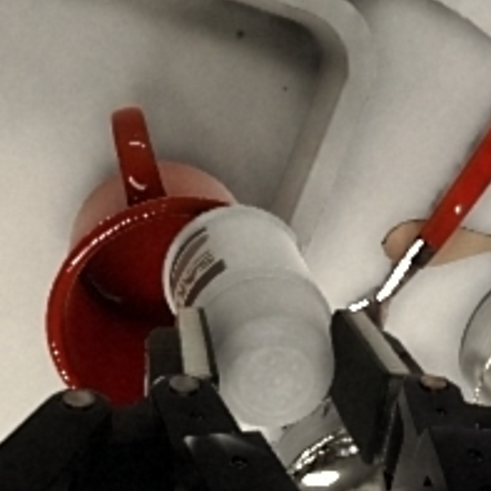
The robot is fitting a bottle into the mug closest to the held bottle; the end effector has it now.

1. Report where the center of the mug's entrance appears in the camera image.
[181, 329]
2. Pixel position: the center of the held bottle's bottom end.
[234, 274]
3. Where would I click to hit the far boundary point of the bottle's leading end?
[252, 336]
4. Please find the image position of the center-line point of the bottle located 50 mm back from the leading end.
[261, 343]
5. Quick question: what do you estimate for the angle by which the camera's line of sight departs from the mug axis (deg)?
28°
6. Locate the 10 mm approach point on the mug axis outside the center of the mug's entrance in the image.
[184, 343]
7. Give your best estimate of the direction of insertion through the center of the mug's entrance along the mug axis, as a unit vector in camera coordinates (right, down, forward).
[-0.06, -0.40, 0.91]
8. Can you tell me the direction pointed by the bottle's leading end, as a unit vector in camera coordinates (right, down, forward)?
[-0.03, -0.35, 0.93]
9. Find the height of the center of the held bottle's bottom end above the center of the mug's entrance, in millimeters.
8.8 mm
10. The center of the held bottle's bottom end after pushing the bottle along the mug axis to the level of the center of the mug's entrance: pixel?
[230, 264]
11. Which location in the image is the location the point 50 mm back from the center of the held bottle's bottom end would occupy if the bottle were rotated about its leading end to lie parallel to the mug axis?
[267, 351]
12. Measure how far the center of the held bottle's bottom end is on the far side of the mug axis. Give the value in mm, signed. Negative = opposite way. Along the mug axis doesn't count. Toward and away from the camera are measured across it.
-17.7
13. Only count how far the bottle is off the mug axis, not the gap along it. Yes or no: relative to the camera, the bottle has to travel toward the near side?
No
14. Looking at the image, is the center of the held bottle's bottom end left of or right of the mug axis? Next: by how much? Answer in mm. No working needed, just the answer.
Right, 22.0 mm
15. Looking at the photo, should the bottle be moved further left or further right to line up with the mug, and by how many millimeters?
Further left, 22.0 mm
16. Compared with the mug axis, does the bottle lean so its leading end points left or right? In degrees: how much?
Right, 1°
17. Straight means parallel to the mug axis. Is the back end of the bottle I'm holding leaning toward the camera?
Yes.
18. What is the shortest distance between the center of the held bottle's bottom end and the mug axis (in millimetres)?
28.2 mm
